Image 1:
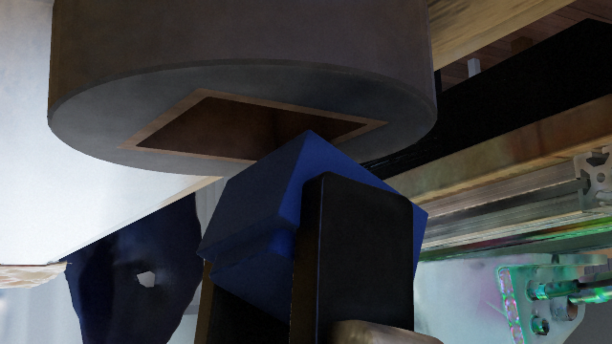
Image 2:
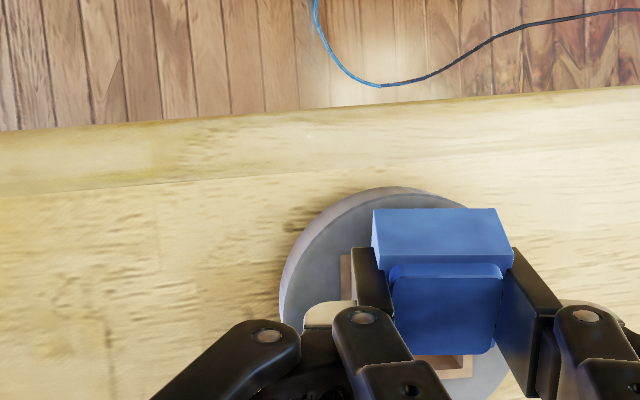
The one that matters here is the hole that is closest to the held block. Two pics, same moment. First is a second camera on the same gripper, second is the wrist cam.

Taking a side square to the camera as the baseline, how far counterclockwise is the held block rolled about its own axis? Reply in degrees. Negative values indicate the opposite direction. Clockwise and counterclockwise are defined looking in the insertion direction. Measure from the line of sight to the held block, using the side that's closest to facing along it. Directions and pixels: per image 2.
-16

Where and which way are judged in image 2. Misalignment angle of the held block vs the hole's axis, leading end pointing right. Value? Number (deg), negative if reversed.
5

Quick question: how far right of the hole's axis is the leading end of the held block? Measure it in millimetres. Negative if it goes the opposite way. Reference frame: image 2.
3.0

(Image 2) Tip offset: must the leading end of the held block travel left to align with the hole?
yes

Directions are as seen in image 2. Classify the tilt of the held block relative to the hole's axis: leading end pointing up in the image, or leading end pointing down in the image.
up

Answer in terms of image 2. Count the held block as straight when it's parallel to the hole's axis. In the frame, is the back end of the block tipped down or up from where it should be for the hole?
down

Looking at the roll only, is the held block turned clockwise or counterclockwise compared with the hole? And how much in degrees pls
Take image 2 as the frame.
0°

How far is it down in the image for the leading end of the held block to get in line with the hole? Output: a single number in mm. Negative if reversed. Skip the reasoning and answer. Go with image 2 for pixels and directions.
20.2

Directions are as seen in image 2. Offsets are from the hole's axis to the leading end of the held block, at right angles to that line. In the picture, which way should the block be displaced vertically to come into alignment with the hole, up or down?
Down
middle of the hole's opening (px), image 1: [247, 135]
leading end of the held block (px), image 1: [323, 195]
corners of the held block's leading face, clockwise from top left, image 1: [227, 179], [309, 127], [429, 213], [335, 248]
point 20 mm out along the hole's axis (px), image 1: [249, 238]
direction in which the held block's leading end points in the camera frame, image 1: [0.28, -0.79, 0.54]
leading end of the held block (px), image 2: [428, 255]
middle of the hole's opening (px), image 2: [407, 317]
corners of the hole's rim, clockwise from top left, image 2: [350, 264], [463, 258], [463, 368], [352, 376]
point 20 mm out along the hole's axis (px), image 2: [427, 340]
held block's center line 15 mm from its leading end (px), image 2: [437, 293]
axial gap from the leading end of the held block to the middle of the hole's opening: 9.7 mm
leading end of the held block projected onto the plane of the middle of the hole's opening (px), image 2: [419, 248]
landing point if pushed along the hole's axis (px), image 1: [321, 151]

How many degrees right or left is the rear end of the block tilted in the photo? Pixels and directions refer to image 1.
19° left.

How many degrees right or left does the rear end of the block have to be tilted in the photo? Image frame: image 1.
19° right.
